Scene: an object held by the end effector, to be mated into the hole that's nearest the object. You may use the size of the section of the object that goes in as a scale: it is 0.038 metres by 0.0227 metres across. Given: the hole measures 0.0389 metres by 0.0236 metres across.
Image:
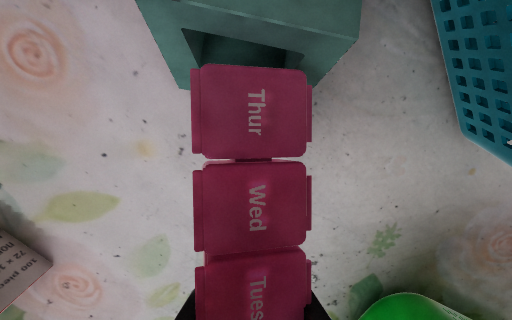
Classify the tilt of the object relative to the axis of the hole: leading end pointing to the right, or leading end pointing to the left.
left
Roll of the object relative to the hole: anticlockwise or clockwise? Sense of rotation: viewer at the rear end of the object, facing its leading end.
clockwise
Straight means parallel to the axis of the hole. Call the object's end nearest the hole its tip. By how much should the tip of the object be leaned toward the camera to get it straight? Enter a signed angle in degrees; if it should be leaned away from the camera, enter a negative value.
-9°
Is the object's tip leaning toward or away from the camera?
It's leaning toward the camera.
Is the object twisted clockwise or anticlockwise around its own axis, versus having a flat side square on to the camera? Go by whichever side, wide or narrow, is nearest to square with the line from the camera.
clockwise
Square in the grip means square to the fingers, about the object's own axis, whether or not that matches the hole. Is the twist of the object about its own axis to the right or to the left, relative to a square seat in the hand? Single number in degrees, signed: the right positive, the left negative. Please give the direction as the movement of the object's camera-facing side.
12
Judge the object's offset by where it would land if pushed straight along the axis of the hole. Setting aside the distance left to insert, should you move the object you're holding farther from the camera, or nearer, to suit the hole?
Farther
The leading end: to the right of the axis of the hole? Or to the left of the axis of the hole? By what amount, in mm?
right, 3 mm
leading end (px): [248, 77]
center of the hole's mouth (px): [242, 61]
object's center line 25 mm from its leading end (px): [250, 149]
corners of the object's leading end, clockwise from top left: [200, 61], [306, 69], [282, 87], [200, 84]
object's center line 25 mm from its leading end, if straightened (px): [238, 148]
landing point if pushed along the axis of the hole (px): [251, 59]
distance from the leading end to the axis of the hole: 4 mm
